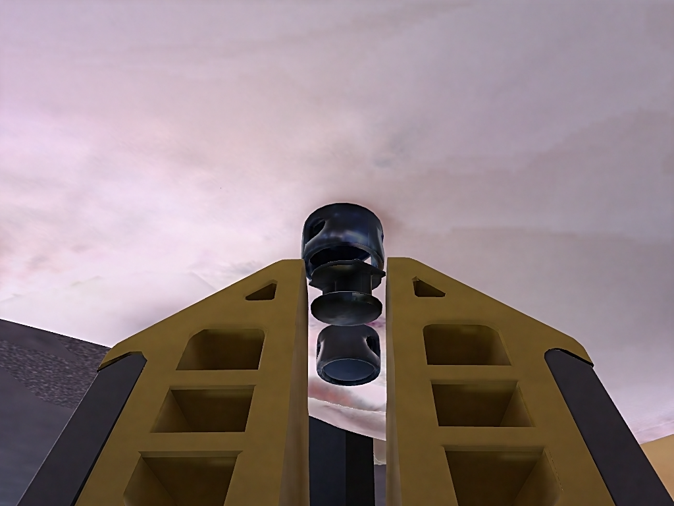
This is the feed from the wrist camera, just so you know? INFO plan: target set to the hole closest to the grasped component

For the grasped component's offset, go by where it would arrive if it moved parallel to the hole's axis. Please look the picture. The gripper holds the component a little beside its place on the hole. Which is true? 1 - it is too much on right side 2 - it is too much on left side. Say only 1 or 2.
1
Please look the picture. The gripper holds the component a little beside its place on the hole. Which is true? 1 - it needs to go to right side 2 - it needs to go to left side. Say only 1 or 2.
2
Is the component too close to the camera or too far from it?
Too close
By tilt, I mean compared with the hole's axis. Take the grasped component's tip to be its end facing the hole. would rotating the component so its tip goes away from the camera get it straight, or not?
yes
